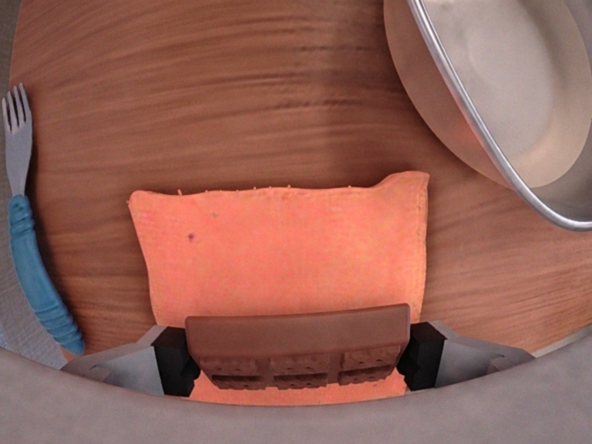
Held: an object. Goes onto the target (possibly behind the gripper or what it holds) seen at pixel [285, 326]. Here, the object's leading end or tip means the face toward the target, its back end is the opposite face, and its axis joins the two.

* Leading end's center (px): (299, 342)
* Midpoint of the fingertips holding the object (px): (299, 348)
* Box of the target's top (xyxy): [124, 171, 431, 412]
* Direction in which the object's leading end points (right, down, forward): [-0.03, -0.60, 0.80]
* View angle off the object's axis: 60.9°
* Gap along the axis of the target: 10.3 mm
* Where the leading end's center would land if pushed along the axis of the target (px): (298, 325)
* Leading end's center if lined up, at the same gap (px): (285, 343)
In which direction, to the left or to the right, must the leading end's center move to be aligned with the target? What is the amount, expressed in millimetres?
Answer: Left, 4.5 mm
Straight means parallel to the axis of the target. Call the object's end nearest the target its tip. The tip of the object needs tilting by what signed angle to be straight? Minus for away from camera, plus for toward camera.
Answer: -23.2°
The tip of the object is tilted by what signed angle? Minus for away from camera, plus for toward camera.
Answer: +23.2°
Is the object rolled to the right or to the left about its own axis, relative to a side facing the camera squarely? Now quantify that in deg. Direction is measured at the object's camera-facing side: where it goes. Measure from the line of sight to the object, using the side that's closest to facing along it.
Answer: Left, 1.5°
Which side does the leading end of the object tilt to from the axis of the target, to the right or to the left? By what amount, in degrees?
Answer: Left, 1.2°
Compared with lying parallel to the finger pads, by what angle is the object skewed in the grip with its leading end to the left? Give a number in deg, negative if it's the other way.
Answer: 0.3
